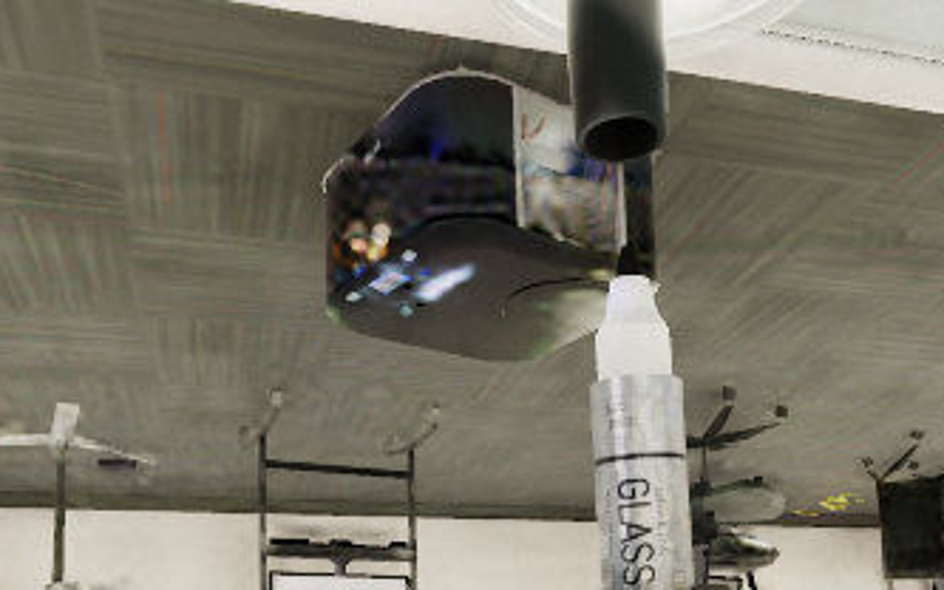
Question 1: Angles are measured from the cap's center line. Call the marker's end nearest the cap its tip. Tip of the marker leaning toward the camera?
Yes
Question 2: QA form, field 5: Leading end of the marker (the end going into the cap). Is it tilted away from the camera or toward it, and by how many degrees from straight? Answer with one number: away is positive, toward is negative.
-6°
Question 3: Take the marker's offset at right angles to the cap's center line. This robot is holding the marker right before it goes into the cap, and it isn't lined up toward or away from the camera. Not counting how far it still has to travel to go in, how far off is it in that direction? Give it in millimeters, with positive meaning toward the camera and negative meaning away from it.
+1.7 mm
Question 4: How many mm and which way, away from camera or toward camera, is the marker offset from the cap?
1.7 mm toward the camera.
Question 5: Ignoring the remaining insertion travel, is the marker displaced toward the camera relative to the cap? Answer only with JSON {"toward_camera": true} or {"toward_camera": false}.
{"toward_camera": true}
